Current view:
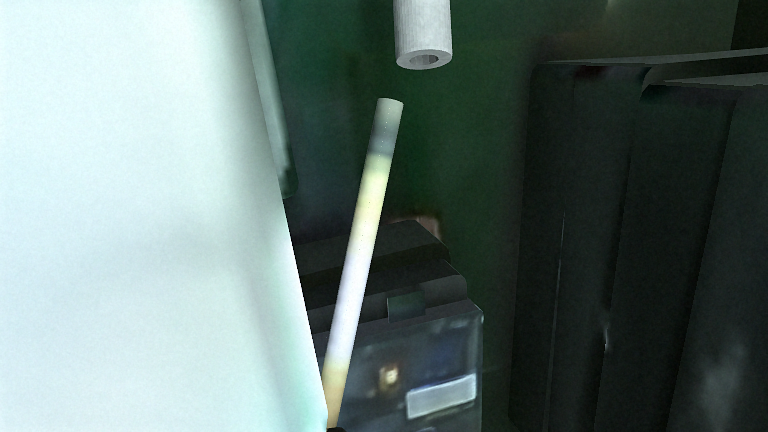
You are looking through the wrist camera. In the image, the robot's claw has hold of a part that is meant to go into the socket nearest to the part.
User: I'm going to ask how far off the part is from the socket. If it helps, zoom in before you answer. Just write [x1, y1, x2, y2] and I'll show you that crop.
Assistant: [260, 0, 560, 300]
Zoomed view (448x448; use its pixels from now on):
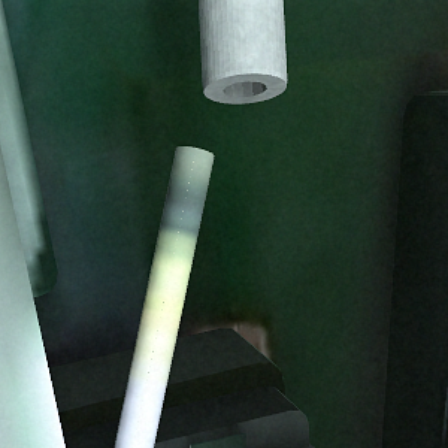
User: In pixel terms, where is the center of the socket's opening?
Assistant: (245, 89)
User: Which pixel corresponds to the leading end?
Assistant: (195, 151)
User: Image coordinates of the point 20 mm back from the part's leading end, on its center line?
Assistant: (162, 311)
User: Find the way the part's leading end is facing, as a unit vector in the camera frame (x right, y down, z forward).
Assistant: [0.20, -0.98, -0.03]
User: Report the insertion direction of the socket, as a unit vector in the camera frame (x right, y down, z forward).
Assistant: [-0.05, -1.00, 0.03]
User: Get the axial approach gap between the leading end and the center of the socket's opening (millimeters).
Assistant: 8.8
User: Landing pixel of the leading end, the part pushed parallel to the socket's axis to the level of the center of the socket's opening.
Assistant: (191, 80)
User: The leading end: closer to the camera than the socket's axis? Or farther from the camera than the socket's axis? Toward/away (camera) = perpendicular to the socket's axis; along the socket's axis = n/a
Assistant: closer
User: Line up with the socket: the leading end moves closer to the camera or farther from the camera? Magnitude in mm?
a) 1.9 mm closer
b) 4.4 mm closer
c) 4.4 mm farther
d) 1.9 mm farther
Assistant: c
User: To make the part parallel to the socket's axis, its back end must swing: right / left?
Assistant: right
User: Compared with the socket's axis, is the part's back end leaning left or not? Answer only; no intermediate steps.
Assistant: yes
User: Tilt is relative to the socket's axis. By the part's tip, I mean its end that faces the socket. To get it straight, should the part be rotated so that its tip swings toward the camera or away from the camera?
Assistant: Away from the camera
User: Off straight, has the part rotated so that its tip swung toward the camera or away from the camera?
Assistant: Toward the camera
